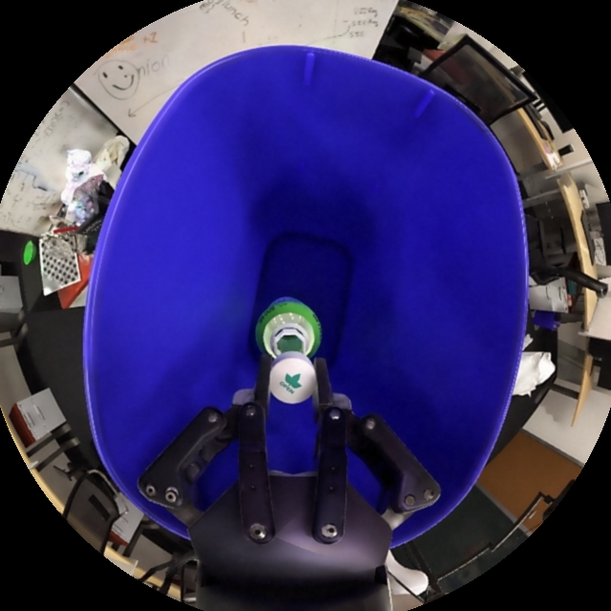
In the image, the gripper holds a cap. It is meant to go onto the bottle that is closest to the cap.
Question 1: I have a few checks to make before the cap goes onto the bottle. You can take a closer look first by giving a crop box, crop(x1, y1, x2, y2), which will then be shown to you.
crop(240, 320, 340, 420)
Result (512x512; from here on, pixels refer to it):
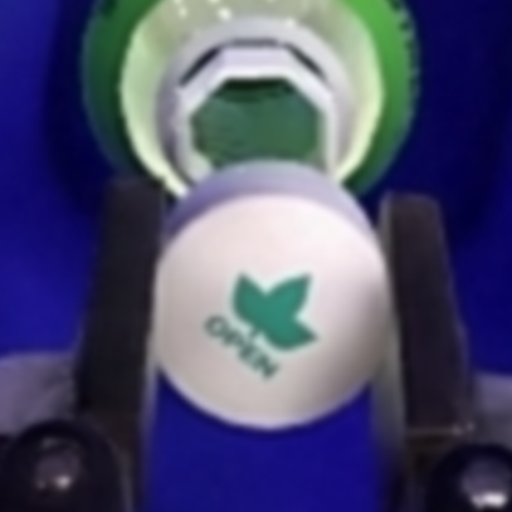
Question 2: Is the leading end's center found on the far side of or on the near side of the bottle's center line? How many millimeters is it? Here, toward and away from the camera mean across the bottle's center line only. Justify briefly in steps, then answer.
Leading end at (266, 267), bottle at (257, 145)
Gap along the axis ≈ 14.0 mm
Pushed straight on, it lands at (263, 234)
Its miss has a component of 89.0 px to the far side
Scale that way ≈ 6.58 px/mm
Offset = 89.0 / 6.58 = 13.5 mm
=> Far side, 13.5 mm
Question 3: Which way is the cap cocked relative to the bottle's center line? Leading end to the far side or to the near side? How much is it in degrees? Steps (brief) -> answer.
If it were straight, the cap would be seen about 21° from end-on
It's seen about 16° from end-on
Its back end leans 21 - 16 = 5° to the near side, so its leading end points to the far side
=> Far side, 5 degrees
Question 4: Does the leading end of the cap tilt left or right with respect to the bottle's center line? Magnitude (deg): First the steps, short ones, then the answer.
Leading end at (266, 267)
20 mm back along its center line: (270, 313)
If it were straight, that would be at (272, 326)
The difference has a component of 0.6 px left
At about 8.54 px/mm, that's 0.6 / 8.54 = 0.1 mm
Its back end leans asin(0.1 / 20) = 0° that way
=> 0 degrees
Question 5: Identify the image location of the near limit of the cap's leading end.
(255, 159)
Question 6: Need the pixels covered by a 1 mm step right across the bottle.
7.0
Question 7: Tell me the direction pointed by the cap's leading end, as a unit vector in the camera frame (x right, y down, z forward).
[-0.08, 0.02, 1.00]
